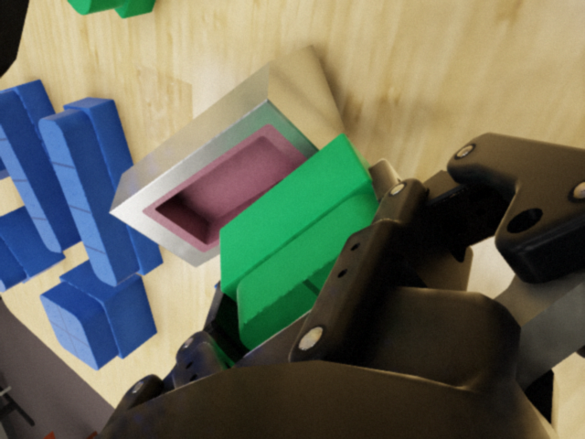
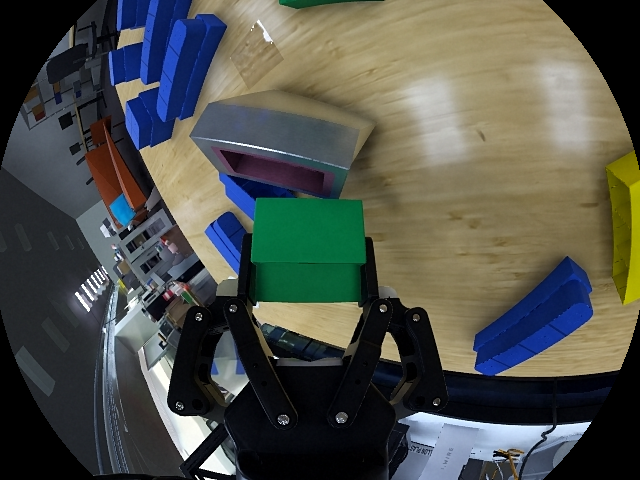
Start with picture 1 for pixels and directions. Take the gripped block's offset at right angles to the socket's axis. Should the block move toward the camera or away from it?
away

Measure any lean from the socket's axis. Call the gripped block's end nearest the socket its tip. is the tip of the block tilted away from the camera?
yes

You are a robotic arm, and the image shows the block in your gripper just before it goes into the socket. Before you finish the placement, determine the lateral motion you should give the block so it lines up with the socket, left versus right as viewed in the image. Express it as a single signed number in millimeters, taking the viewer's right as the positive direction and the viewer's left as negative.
-29.3 mm

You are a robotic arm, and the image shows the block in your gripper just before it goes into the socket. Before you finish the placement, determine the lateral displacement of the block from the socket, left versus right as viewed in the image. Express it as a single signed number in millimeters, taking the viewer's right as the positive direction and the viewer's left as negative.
+29.3 mm

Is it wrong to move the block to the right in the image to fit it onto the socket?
Yes

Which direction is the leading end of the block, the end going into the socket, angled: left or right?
left

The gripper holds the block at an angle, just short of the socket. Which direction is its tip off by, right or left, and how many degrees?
Left, 6 degrees
